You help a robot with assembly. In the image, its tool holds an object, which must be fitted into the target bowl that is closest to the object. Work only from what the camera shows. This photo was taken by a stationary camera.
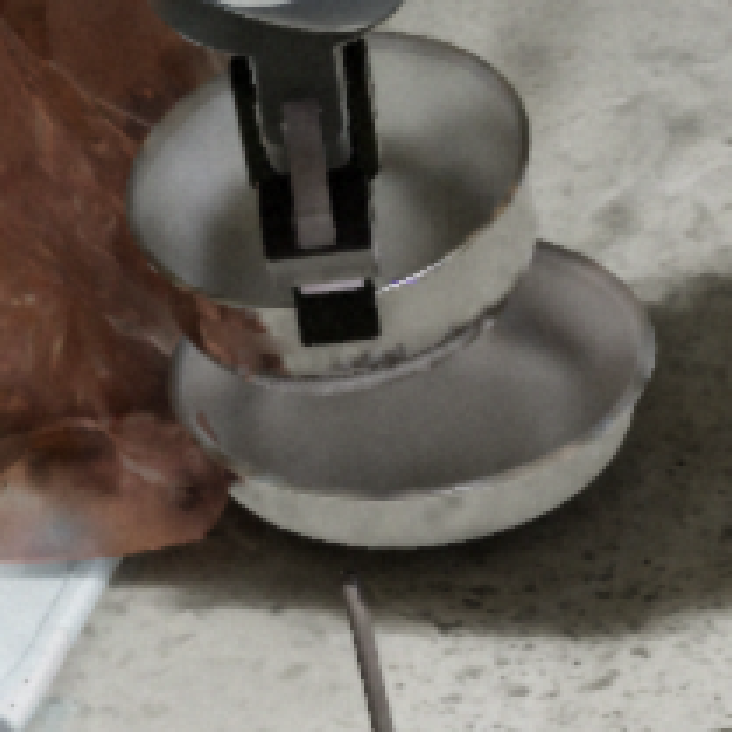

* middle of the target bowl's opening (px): (410, 357)
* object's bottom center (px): (358, 282)
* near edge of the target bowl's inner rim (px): (425, 486)
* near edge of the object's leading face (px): (373, 392)
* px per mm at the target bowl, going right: 3.7
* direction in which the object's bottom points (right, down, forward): [0.17, 0.70, 0.69]
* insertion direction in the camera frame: [0.07, 0.81, 0.58]
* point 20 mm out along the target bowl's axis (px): (404, 295)
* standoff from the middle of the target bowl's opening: 18.4 mm
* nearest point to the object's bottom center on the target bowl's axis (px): (404, 300)
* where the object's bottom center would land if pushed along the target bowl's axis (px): (365, 339)
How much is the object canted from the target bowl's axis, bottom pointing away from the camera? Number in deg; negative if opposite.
8
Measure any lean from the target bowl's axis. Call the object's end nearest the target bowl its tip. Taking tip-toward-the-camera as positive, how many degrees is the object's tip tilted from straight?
-8 degrees
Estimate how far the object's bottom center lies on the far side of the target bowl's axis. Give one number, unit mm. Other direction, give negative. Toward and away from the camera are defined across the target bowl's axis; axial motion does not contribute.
11.5
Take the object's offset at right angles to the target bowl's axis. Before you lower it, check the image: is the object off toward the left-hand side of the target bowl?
Yes
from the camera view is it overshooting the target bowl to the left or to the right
to the left
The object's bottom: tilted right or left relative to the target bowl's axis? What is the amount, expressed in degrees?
7° right
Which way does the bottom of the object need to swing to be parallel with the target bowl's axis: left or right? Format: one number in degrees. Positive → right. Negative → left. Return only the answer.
-7
